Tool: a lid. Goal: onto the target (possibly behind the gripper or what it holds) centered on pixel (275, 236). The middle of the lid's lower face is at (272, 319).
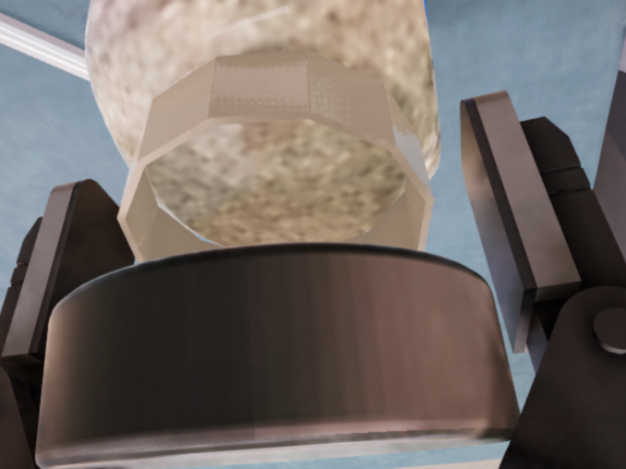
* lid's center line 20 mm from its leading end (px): (281, 455)
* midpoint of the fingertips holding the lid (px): (274, 168)
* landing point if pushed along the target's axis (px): (273, 220)
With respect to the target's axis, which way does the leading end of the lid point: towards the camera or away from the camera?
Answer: towards
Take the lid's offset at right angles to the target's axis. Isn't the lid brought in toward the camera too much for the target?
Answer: Yes
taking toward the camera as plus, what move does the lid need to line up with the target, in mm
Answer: -4.7 mm
